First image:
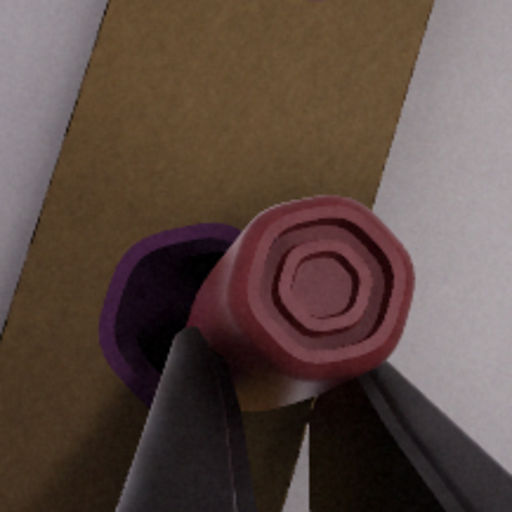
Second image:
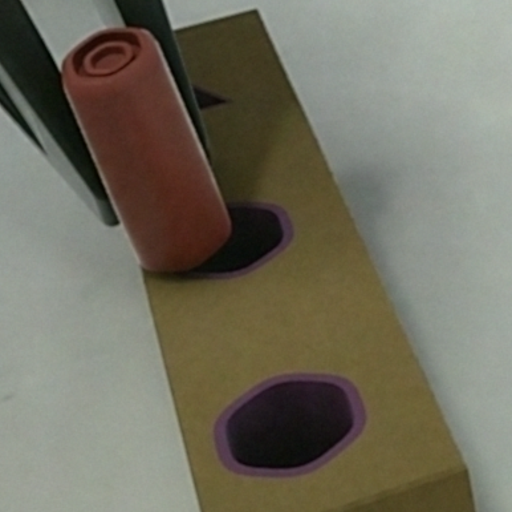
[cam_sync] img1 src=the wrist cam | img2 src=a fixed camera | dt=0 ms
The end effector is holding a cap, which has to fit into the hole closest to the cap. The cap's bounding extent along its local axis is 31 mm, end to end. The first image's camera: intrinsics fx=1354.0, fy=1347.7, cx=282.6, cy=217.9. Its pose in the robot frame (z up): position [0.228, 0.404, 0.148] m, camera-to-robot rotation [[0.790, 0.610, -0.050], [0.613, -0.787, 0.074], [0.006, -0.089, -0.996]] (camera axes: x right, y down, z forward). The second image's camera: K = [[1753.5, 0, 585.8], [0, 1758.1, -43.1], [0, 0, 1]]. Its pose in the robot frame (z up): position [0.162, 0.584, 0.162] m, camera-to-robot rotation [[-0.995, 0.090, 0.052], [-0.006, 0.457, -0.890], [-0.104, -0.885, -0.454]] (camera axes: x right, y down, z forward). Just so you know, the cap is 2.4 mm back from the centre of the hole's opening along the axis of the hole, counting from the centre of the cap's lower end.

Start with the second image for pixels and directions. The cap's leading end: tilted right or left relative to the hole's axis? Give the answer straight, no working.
Right
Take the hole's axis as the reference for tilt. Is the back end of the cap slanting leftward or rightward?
It slants leftward.
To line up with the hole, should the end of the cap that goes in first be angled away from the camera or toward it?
toward
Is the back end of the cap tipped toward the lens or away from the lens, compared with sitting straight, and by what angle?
Toward the lens, 8.4°
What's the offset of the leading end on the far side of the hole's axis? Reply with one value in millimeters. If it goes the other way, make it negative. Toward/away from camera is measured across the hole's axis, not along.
-0.4
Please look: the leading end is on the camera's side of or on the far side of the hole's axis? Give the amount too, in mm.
0.4 mm to the camera's side
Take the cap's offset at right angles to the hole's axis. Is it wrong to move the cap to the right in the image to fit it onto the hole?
No
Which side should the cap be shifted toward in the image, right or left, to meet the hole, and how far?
Right, 5.3 mm
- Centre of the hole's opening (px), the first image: (199, 321)
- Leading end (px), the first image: (259, 336)
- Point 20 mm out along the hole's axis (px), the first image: (183, 317)
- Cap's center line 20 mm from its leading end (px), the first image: (298, 305)
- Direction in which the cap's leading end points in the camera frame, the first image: [-0.15, 0.19, 0.97]
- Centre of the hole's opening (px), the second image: (228, 239)
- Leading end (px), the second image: (183, 237)
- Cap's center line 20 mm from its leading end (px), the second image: (134, 121)
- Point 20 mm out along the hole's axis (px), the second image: (196, 106)
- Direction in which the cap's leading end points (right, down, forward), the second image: [0.15, 0.79, 0.60]
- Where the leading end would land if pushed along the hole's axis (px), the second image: (187, 252)
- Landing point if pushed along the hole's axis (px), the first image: (259, 336)
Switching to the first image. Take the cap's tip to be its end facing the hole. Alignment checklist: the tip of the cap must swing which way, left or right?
right
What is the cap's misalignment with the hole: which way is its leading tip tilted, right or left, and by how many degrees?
Left, 8.4 degrees
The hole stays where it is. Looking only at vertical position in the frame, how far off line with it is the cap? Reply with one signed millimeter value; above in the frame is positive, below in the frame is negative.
-1.3 mm
